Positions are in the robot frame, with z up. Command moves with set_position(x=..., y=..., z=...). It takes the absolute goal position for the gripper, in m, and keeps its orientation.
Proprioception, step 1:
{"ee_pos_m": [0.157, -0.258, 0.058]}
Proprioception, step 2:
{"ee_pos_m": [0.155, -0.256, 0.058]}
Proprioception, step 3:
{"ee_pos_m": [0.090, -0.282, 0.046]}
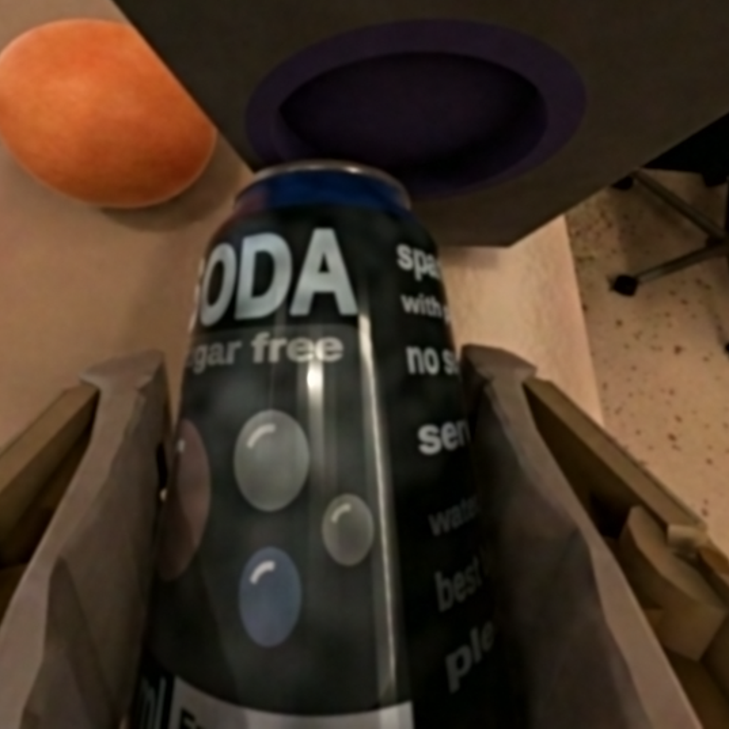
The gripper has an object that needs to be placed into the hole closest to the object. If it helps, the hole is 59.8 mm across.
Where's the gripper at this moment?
[0.090, -0.282, 0.046]
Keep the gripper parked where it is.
set_position(x=0.090, y=-0.282, z=0.046)
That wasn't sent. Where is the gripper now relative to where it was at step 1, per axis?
[-0.067, -0.024, -0.012]
